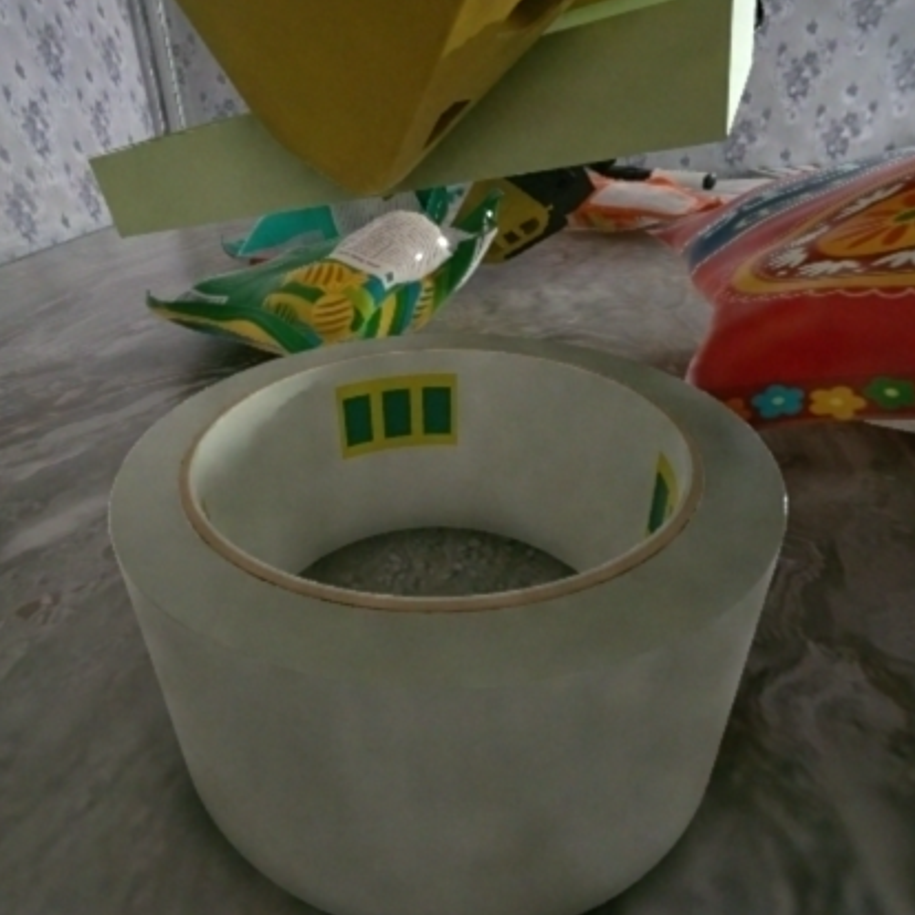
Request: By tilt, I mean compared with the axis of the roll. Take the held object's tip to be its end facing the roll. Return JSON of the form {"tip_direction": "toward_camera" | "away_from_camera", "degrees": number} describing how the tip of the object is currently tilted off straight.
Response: {"tip_direction": "away_from_camera", "degrees": 2}
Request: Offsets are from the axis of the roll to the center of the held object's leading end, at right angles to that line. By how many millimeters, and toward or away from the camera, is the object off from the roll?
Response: 18 mm away from the camera.
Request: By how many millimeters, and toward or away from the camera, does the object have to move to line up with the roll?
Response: 18 mm toward the camera.
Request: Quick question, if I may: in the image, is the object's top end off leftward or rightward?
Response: It is off 9° leftward.
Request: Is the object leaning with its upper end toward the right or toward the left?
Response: Its upper end is leaning toward the left.
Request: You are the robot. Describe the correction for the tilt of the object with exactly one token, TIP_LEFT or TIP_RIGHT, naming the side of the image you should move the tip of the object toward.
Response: TIP_LEFT
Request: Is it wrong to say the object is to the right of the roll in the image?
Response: No
